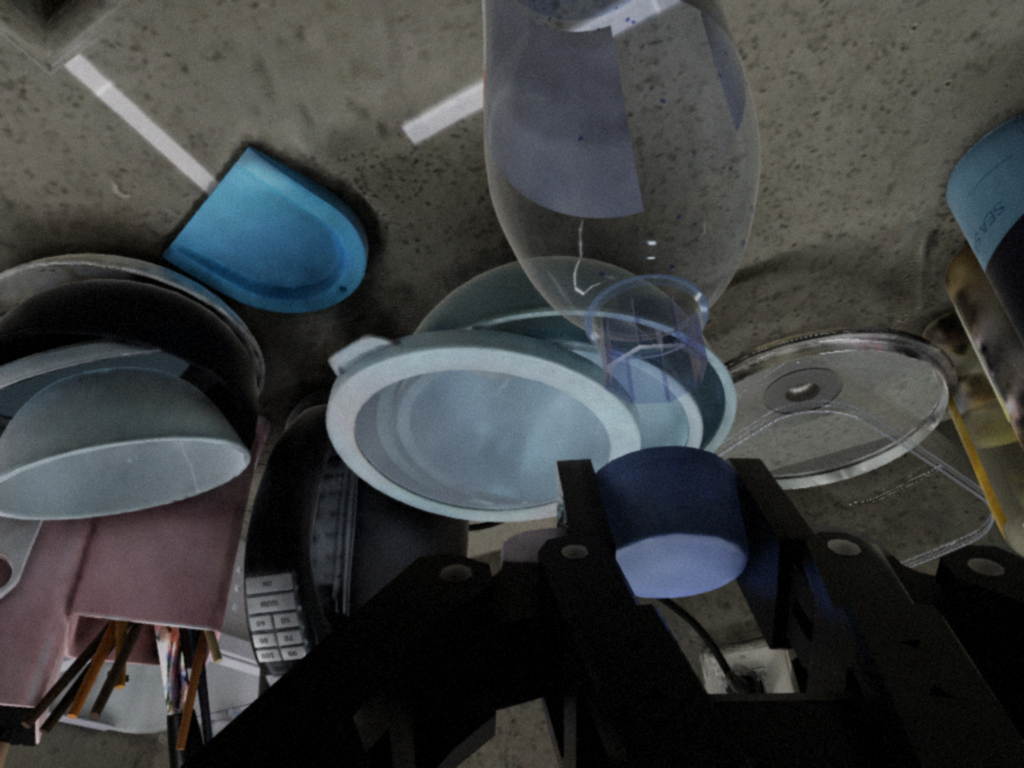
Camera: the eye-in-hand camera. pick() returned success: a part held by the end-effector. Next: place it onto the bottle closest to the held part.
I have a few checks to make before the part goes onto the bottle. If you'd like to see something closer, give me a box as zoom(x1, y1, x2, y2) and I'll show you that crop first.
zoom(390, 280, 800, 690)
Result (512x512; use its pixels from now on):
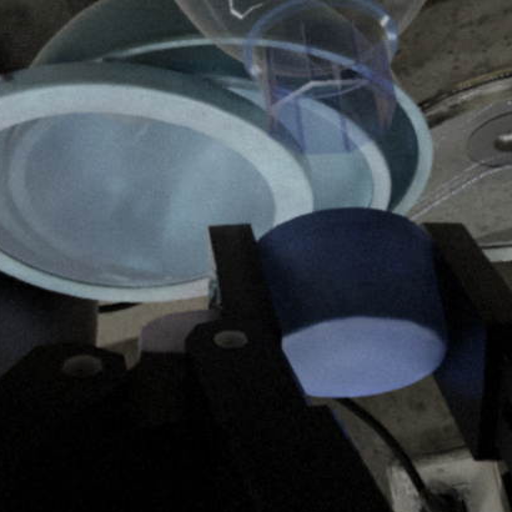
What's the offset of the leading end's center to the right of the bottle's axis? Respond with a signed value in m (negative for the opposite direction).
-0.003
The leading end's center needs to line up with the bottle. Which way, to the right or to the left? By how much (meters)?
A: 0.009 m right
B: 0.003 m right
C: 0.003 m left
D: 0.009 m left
B
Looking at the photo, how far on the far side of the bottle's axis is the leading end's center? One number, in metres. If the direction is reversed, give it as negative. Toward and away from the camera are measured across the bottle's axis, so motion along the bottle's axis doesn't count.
-0.004
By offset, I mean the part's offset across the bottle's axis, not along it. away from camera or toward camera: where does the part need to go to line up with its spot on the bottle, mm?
away from camera, 4 mm
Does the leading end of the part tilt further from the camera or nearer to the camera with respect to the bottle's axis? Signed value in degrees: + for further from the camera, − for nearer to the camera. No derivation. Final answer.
3
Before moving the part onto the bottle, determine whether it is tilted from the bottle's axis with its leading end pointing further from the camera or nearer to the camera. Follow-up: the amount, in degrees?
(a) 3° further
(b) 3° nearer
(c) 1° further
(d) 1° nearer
a
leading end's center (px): (338, 257)
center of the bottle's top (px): (331, 118)
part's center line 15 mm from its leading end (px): (349, 339)
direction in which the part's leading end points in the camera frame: [0.00, -0.78, 0.63]
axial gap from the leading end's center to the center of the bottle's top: 0.031 m
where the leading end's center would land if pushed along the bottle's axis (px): (315, 109)
